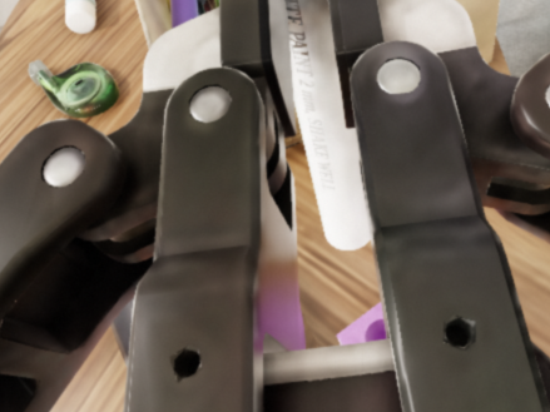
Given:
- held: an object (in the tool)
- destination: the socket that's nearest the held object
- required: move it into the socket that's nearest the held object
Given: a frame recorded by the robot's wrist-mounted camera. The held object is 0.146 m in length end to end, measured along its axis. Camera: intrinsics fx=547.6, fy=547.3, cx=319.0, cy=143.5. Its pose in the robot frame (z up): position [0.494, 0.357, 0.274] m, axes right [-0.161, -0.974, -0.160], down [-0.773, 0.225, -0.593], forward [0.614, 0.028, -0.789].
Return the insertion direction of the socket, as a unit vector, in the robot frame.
[0.00, 0.00, -1.00]

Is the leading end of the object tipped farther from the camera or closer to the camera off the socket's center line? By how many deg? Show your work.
If it were straight, the object would be seen about 28° from end-on
It's seen about 41° from end-on
Its back end leans 41 - 28 = 13° farther from the camera, so its leading end points closer to the camera
Answer: 13 degrees closer

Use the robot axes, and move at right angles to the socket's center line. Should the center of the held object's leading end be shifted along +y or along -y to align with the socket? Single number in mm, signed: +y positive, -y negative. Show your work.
Move right ≈ 2.9 mm, along [0.00, -1.00, 0.00]
Move farther from the camera ≈ -3.4 mm, along [1.00, 0.00, 0.00]
y: 2.9 × -1.0 + -3.4 × 0.0 = -2.9 mm
Answer: -2.9

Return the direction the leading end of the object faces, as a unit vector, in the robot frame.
[-0.21, 0.04, -0.98]

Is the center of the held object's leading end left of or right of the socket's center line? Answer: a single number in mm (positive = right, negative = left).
-2.9

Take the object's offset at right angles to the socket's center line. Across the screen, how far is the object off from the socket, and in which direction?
2.9 mm to the left

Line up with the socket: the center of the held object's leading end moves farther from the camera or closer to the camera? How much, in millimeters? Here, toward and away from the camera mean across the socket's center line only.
3.4 mm closer

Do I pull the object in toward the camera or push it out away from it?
Pull it in toward the camera, 3.4 mm.

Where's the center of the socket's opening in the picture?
x=383, y=338

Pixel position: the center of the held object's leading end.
x=349, y=232

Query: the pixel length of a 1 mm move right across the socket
2.5

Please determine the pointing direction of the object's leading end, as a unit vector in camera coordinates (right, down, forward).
[0.15, 0.75, 0.64]

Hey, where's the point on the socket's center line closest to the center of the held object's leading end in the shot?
x=362, y=241

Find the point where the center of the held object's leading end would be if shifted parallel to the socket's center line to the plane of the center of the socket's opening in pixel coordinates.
x=374, y=331
